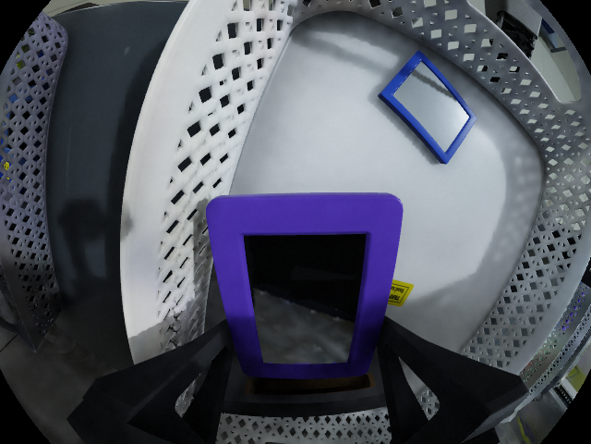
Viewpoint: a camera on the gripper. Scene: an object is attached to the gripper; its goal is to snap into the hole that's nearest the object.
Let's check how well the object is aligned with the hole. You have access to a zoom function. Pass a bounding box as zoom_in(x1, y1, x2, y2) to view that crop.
zoom_in(110, 114, 440, 444)
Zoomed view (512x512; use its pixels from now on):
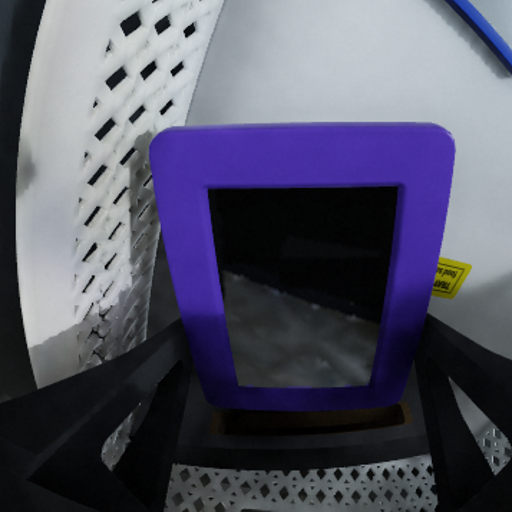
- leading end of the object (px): (303, 405)
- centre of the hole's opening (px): (311, 423)
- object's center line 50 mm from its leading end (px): (303, 314)
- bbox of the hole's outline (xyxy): [216, 402, 406, 433]
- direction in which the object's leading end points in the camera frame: [0.03, 0.95, 0.32]
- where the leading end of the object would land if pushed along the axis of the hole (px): (304, 426)

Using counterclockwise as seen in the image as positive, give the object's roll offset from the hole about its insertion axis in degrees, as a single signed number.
-2.3

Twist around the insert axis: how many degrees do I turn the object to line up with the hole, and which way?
2.3°, counterclockwise

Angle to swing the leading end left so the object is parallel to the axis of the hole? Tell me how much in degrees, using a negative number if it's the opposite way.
-1.1

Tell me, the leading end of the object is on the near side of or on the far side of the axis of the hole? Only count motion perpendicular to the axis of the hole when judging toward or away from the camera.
near side

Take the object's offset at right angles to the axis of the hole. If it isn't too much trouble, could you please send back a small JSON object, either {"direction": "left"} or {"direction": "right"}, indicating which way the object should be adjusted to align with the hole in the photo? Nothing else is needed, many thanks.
{"direction": "right"}

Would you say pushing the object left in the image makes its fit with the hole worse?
Yes
